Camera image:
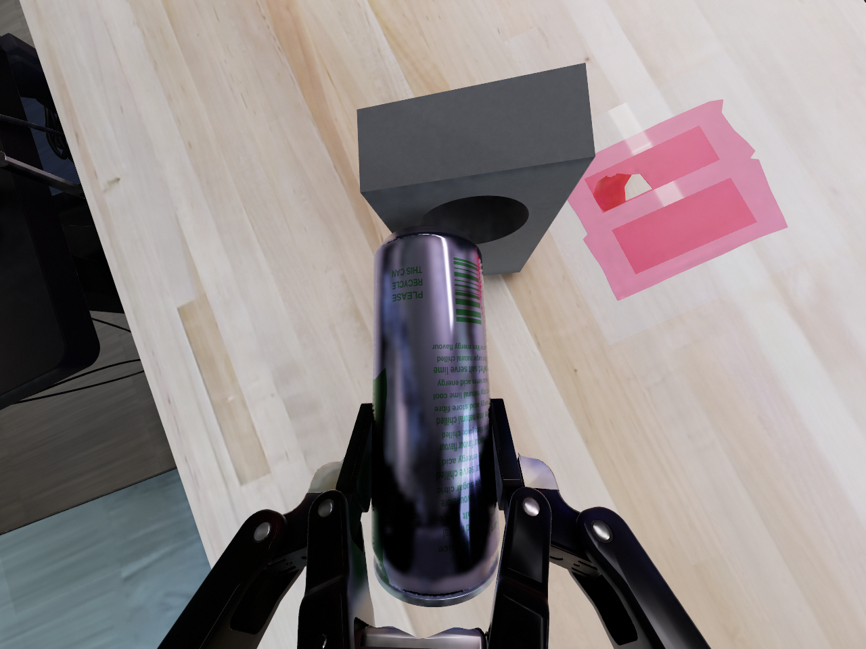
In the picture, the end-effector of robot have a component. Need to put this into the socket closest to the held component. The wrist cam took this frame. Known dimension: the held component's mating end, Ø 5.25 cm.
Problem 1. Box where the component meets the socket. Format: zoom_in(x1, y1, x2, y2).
zoom_in(220, 50, 760, 590)
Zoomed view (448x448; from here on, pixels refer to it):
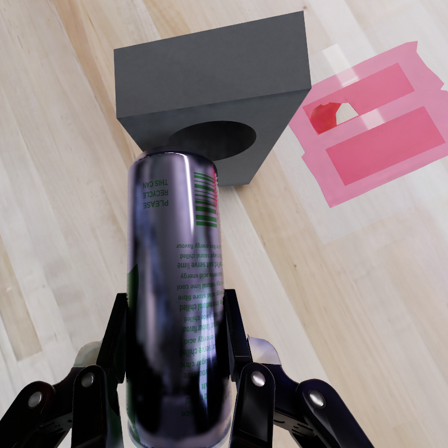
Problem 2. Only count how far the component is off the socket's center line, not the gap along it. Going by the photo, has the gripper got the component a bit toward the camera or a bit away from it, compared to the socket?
A bit toward the camera, 3.1 mm.
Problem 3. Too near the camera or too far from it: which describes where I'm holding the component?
Too near the camera.
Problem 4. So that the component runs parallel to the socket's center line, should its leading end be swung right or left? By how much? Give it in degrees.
left, 1 degree
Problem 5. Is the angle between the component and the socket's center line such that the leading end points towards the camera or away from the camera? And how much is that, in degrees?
away, 6 degrees
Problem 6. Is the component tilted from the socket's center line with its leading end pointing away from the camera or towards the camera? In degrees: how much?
away, 6 degrees
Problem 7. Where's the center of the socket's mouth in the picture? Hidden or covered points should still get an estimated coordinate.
(208, 145)
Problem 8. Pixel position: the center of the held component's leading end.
(172, 164)
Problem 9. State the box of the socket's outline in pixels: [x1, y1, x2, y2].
[163, 120, 256, 162]
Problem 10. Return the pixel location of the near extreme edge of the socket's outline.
(212, 121)
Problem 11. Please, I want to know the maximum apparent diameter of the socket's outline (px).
93 px
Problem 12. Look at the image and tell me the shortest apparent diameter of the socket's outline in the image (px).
40 px
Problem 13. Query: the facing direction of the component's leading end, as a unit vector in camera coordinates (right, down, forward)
[-0.03, -0.98, 0.17]
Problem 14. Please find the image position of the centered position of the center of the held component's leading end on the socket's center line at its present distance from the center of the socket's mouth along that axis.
(210, 162)
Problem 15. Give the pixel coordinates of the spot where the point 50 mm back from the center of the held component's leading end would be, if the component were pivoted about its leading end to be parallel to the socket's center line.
(177, 247)
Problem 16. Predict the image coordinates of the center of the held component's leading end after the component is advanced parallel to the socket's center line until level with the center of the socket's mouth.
(171, 147)
